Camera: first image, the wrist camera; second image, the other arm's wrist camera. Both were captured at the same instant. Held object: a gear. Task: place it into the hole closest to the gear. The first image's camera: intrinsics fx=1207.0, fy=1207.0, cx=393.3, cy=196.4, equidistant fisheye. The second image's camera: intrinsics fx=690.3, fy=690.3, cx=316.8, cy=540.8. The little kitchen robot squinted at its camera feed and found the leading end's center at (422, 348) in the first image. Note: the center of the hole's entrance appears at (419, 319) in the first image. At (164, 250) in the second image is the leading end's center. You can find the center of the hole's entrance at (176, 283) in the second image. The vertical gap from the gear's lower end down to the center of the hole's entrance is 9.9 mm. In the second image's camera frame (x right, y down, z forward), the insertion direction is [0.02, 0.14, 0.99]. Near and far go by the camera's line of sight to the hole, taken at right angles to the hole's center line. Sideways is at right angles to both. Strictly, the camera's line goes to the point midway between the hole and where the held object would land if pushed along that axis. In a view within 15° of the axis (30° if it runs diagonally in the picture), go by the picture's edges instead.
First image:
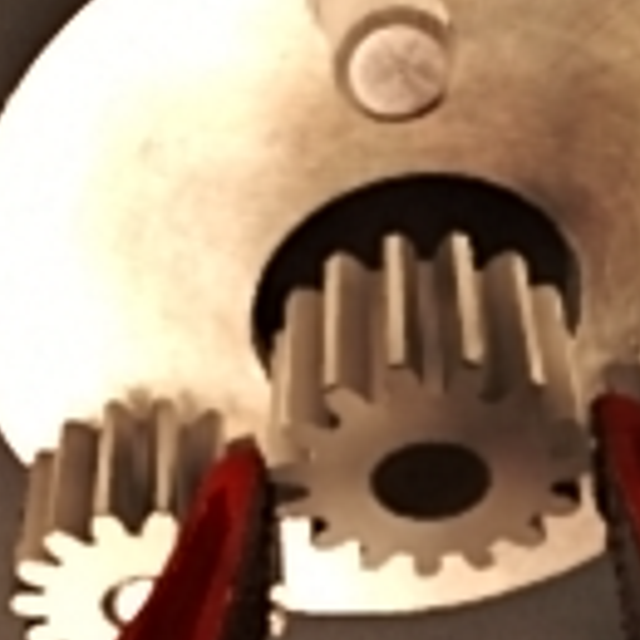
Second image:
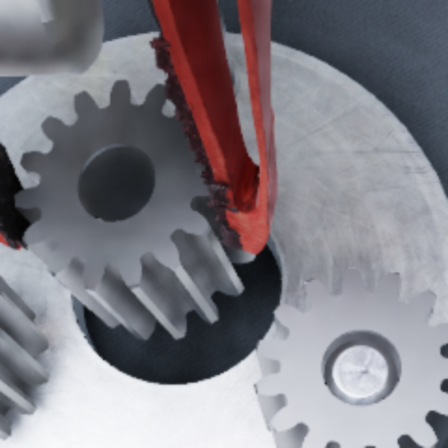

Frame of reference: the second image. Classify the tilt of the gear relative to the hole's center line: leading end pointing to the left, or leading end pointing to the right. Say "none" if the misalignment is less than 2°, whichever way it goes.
right
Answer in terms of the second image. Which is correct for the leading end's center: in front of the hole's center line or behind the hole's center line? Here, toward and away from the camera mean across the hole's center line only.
behind
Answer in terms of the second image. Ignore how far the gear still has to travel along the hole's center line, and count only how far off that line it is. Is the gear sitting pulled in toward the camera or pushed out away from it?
Pushed out away from the camera, 2 mm.
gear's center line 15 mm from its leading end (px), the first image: (427, 423)
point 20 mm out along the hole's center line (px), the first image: (440, 404)
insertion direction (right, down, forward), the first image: [-0.13, -0.51, 0.85]
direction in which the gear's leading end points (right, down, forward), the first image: [-0.02, -0.58, 0.82]
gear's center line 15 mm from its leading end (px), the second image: (138, 213)
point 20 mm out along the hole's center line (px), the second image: (155, 234)
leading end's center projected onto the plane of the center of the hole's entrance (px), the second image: (174, 273)
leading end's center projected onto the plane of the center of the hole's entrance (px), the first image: (412, 307)
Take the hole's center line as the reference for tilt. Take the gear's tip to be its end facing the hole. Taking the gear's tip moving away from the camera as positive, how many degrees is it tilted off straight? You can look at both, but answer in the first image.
-3°
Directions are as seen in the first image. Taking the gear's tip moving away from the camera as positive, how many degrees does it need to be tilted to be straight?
3°
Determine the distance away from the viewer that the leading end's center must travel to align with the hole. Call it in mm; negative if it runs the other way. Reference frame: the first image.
+2
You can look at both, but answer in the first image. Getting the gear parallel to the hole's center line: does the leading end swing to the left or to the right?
left
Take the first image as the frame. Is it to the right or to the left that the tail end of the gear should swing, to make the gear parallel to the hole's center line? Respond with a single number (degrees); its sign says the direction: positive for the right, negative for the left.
+7
